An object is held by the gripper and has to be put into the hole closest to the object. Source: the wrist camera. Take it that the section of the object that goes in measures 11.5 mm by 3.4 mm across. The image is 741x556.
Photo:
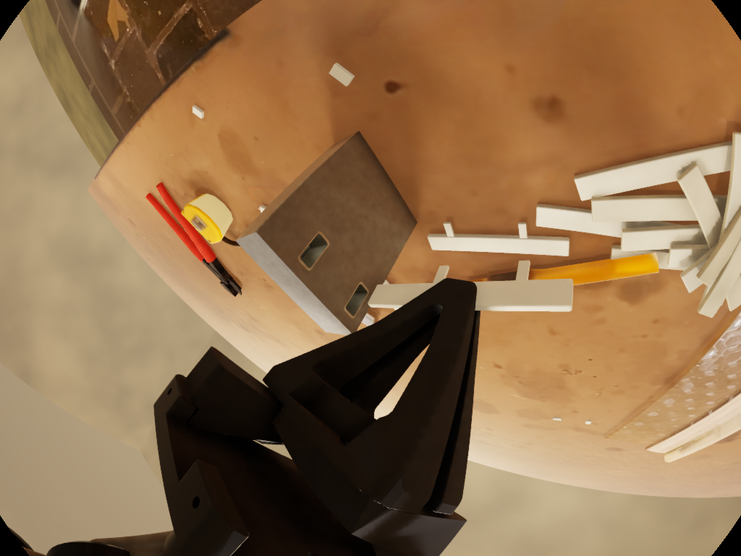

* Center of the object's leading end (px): (373, 295)
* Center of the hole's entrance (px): (357, 299)
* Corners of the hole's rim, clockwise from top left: (360, 282), (368, 292), (353, 317), (344, 307)
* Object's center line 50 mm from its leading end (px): (475, 295)
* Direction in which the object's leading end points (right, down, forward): [-0.74, 0.03, 0.67]
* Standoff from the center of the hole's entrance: 8.3 mm
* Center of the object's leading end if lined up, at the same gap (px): (369, 300)
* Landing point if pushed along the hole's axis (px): (361, 295)
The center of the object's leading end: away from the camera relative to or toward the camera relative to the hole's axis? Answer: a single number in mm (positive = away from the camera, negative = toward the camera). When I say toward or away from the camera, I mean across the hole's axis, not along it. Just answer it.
2.8
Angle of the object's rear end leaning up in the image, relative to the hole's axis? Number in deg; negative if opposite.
0
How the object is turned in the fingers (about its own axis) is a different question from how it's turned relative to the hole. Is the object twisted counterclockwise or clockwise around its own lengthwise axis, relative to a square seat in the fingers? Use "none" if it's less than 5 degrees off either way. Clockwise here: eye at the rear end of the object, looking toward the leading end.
none
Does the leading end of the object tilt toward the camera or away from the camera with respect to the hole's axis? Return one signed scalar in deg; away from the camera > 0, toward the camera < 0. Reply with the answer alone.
-1
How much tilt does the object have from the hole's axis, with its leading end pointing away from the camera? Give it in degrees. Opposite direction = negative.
-1
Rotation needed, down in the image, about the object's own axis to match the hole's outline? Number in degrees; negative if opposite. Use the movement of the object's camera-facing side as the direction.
-2
